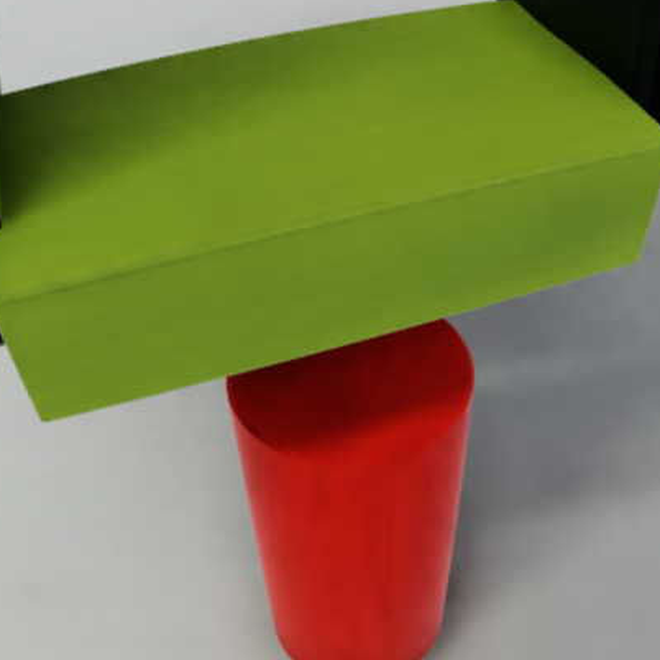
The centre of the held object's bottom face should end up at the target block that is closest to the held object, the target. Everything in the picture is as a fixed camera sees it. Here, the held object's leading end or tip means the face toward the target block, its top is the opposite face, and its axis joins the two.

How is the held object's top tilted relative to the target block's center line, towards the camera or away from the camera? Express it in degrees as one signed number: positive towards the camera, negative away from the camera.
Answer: 6

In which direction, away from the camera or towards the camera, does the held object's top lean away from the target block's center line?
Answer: Towards

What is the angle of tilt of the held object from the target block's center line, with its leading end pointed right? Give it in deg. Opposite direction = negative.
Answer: -2

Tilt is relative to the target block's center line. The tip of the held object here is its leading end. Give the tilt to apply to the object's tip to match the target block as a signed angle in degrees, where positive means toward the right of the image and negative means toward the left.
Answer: +2°

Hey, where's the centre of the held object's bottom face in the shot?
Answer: (315, 235)

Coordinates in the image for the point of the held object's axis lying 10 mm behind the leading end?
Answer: (312, 139)

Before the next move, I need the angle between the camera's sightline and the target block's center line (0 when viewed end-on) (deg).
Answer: 45 degrees

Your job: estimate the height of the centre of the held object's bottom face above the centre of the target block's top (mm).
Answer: 15.8 mm

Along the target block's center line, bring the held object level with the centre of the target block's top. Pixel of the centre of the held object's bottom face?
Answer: (325, 365)
